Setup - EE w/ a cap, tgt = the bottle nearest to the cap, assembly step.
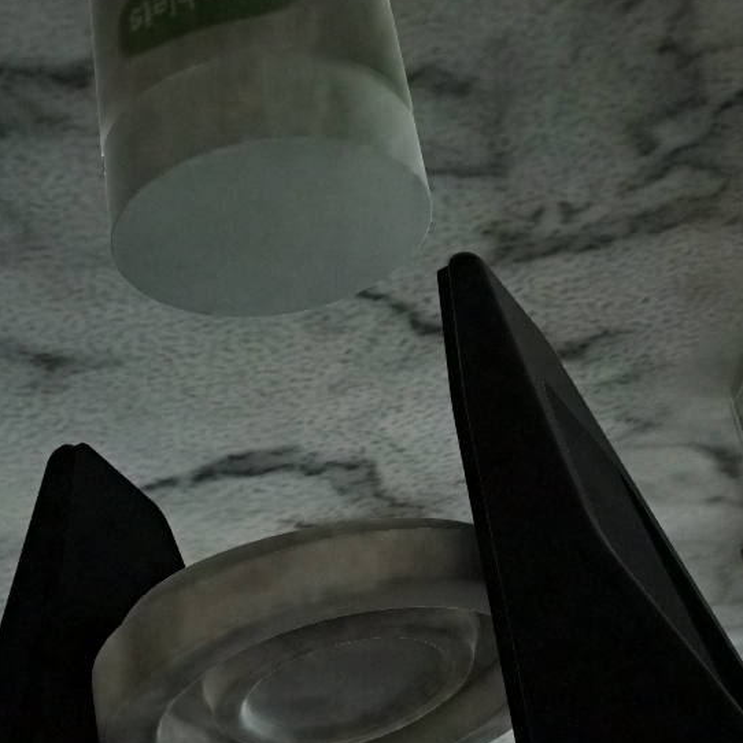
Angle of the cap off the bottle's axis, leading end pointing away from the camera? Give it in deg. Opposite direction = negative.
5.1

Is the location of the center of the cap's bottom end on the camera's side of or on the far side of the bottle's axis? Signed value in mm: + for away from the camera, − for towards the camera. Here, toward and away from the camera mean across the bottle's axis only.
-6.0

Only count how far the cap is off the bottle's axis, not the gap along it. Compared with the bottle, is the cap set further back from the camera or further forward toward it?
Further forward
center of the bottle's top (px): (273, 235)
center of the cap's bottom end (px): (328, 619)
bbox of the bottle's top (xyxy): [109, 137, 431, 321]
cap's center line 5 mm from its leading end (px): (338, 686)
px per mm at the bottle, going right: 11.6
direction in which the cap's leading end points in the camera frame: [-0.15, -0.75, 0.64]

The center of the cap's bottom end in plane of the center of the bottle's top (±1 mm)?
no
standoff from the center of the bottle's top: 36.8 mm
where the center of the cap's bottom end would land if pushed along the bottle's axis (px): (266, 196)
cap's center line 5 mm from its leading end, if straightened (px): (338, 688)
